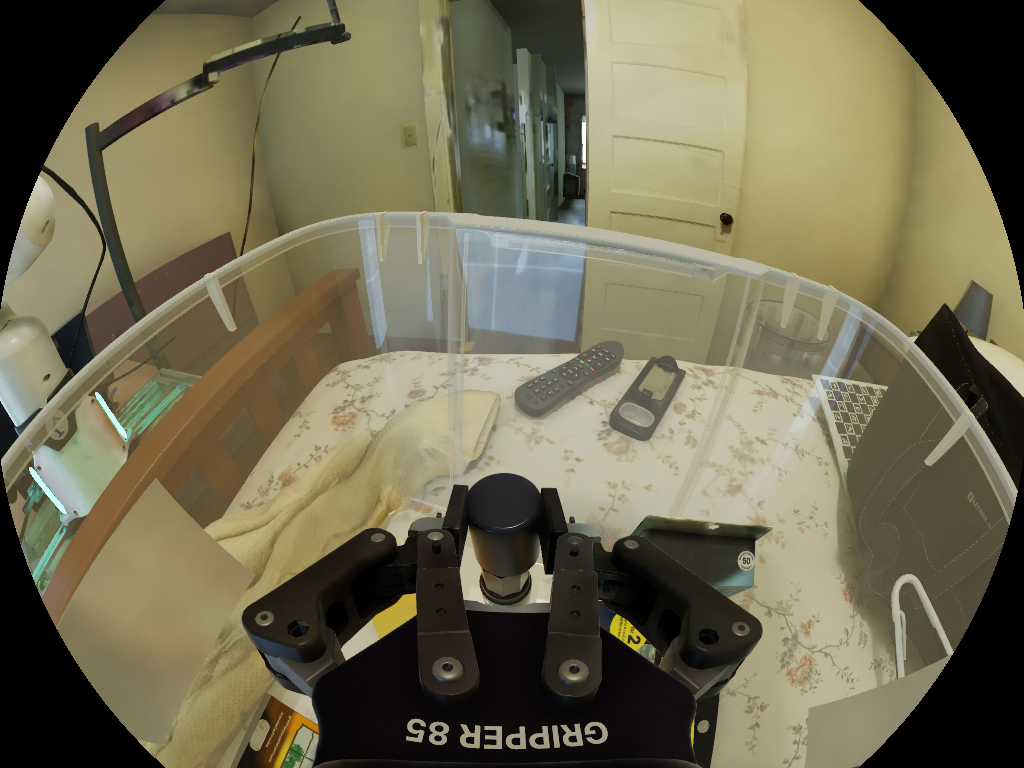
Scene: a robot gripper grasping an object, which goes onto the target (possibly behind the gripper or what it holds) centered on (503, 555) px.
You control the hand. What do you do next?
Swing the object's rear end 4 deg towards the camera, pivoting on its lower end. Shift the object 2.3 mm left. Then slide it straight on.
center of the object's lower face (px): (507,548)
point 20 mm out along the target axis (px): (501,539)
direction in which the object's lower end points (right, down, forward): [0.03, 0.82, 0.56]
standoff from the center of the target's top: 12.7 mm
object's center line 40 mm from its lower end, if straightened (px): (504,509)
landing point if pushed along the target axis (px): (507,557)
